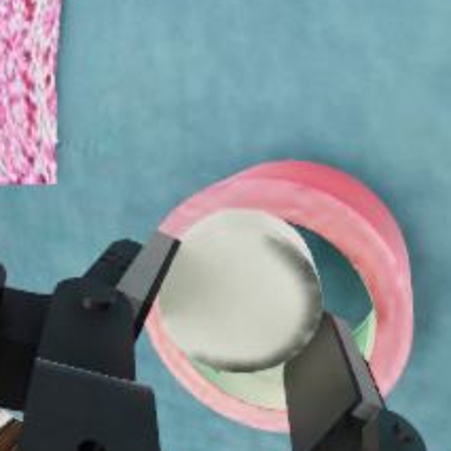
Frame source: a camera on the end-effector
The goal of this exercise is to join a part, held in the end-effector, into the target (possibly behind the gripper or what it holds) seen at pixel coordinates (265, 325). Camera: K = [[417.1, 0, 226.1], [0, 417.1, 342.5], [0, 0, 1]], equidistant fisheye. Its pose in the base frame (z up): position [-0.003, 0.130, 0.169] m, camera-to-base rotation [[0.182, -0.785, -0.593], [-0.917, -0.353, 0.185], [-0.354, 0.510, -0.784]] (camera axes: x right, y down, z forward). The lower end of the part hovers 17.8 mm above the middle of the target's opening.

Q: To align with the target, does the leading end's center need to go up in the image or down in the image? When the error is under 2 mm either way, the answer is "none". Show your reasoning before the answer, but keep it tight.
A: Leading end at (242, 277), target at (265, 325)
Gap along the axis ≈ 17.8 mm
Pushed straight in, it lands at (260, 256)
Its miss has a component of 67.8 px up in the image
Scale that way ≈ 2.73 px/mm
Offset = 67.8 / 2.73 = 24.8 mm
Answer: Down
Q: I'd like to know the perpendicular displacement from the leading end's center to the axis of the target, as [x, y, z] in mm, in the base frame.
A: [-23.8, -7.6, 0.0]
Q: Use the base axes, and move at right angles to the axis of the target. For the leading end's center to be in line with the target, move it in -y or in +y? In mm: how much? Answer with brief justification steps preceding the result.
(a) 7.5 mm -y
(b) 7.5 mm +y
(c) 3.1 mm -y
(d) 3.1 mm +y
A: Move right ≈ 2.8 mm, along [0.19, -0.98, 0.00]
Move down in the image ≈ 24.9 mm, along [-0.98, -0.19, 0.00]
y: 2.8 × -0.98 + 24.9 × -0.19 = -7.5 mm
Answer: a
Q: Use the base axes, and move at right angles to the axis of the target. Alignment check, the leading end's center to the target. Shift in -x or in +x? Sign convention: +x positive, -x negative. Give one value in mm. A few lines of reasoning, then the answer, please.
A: Move right ≈ 2.8 mm, along [0.19, -0.98, 0.00]
Move down in the image ≈ 24.9 mm, along [-0.98, -0.19, 0.00]
x: 2.8 × 0.19 + 24.9 × -0.98 = -23.9 mm
Answer: -23.9
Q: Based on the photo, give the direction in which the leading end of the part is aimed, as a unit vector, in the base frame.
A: [-0.04, 0.30, -0.95]
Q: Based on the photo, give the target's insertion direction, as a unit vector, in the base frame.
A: [0.00, 0.00, -1.00]
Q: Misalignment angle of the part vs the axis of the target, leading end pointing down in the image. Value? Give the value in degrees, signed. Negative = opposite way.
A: -1
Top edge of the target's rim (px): (270, 217)
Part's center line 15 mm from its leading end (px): (240, 302)
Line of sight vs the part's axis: 25°
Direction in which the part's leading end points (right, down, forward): [0.06, -0.56, 0.83]
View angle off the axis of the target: 33°
